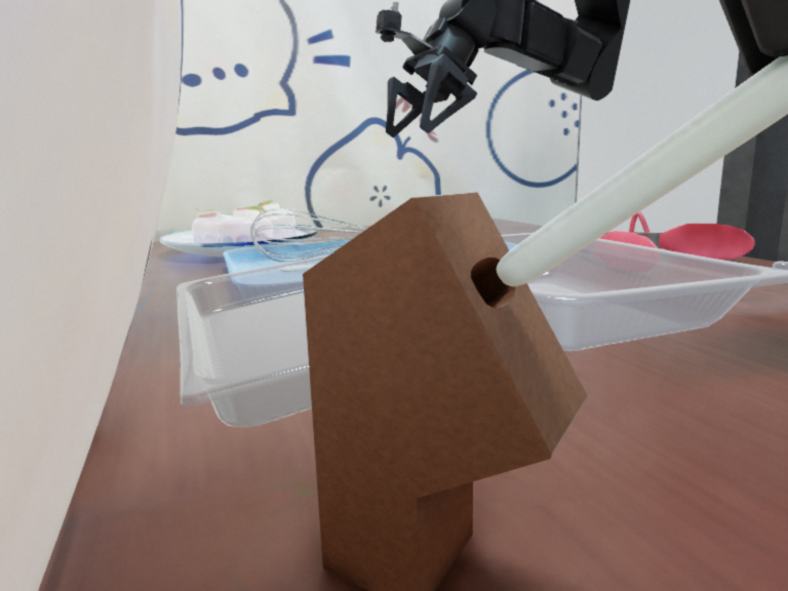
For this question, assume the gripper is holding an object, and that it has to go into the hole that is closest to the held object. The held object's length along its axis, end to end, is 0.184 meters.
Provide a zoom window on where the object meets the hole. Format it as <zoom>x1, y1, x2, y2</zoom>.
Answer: <zoom>370, 60, 760, 450</zoom>
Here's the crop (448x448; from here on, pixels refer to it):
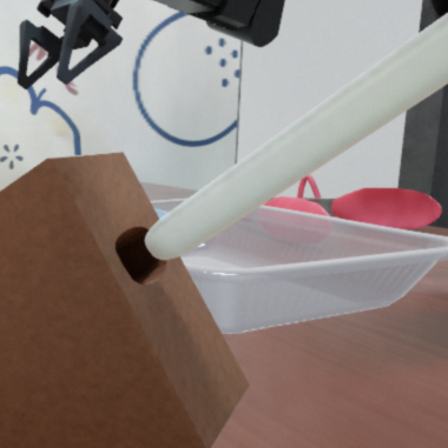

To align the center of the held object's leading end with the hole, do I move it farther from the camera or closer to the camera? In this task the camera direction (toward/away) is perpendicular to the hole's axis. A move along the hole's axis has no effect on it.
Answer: Farther

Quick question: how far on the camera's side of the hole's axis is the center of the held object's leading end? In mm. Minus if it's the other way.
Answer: 1.9

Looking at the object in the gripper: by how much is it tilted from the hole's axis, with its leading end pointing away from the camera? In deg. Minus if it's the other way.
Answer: 3

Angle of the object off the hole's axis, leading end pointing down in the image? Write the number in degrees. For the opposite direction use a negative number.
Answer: 7

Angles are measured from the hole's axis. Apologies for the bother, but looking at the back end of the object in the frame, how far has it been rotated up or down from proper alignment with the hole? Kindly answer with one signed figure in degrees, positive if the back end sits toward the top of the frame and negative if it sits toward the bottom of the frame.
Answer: +7°

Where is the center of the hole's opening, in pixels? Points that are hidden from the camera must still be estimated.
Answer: (142, 254)

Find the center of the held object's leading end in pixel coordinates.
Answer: (153, 250)

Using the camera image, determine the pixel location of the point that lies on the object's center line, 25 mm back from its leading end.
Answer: (266, 171)

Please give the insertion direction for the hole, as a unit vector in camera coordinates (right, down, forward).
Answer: [-0.73, 0.42, 0.54]

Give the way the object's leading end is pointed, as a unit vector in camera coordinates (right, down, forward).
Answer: [-0.64, 0.51, 0.57]

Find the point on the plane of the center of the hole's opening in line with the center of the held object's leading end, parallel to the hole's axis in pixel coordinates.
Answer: (139, 257)

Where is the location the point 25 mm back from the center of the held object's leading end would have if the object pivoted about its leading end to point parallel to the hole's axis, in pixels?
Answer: (277, 184)
